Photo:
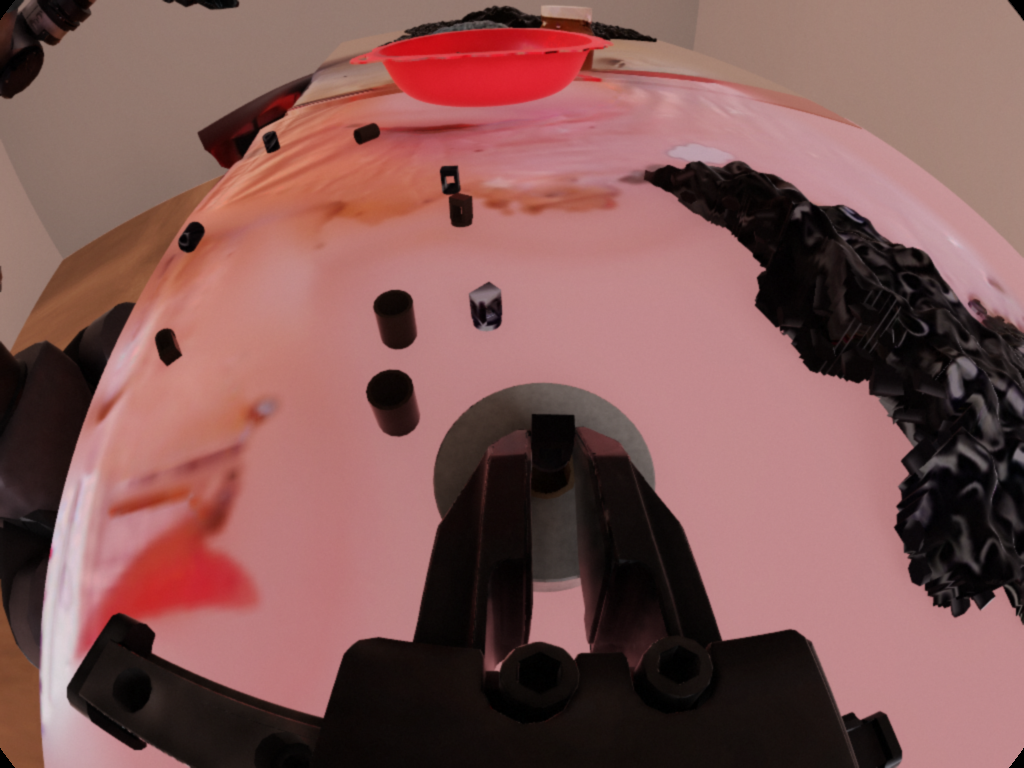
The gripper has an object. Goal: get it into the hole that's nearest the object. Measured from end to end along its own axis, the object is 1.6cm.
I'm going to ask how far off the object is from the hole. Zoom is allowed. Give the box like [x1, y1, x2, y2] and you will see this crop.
[490, 380, 630, 520]
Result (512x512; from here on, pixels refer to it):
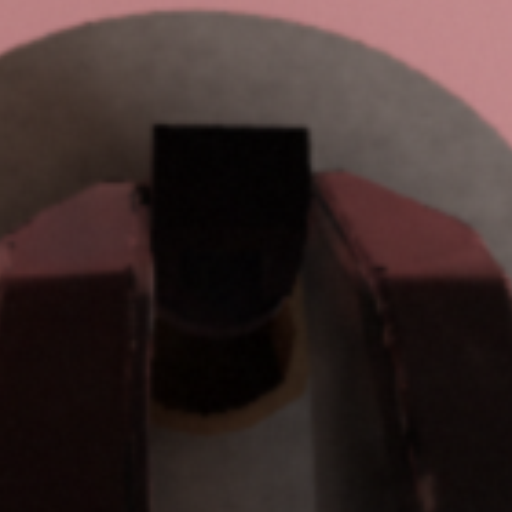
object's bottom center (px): (215, 265)
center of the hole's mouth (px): (203, 330)
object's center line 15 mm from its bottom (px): (230, 182)
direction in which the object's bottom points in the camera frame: [0.02, 0.49, 0.87]
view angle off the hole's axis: 27°
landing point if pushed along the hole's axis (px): (211, 305)

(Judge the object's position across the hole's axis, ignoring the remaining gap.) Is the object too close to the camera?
No.

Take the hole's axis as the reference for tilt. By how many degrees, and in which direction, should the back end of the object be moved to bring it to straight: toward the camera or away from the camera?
8°, away from the camera

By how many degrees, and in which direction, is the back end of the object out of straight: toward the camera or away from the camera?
8°, toward the camera

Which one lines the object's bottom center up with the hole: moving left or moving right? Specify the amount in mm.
left, 0.4 mm
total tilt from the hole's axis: 9°
